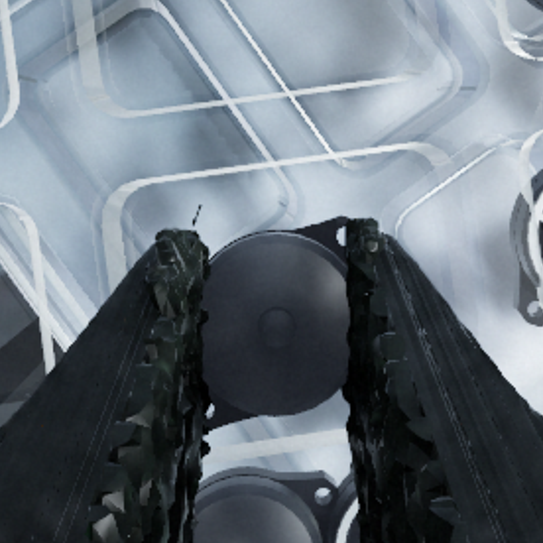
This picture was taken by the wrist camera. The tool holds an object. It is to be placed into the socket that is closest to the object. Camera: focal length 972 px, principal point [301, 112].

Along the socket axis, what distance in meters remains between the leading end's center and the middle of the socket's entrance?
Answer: Unclear when looking along the axis: roughly 0.0030 to 0.0150 m. A side view would settle it.
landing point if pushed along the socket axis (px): [274, 308]

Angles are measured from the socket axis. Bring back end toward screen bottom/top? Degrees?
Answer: Toward screen bottom, 5°

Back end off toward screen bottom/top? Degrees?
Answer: Toward screen top, 5°

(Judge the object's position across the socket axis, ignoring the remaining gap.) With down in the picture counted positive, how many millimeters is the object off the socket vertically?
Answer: 3.8 mm

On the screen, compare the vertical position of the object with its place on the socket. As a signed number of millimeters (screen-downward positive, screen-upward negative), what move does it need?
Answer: -3.8 mm
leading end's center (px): [275, 319]
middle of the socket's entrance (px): [291, 274]
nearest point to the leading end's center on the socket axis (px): [293, 283]

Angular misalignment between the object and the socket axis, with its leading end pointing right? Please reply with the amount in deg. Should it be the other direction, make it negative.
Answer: 0

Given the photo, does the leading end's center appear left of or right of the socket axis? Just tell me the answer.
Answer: left

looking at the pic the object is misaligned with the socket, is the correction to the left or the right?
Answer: to the right
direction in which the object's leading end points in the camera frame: [-0.04, 0.10, 0.99]
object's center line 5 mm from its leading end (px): [276, 324]
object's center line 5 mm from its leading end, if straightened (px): [276, 328]
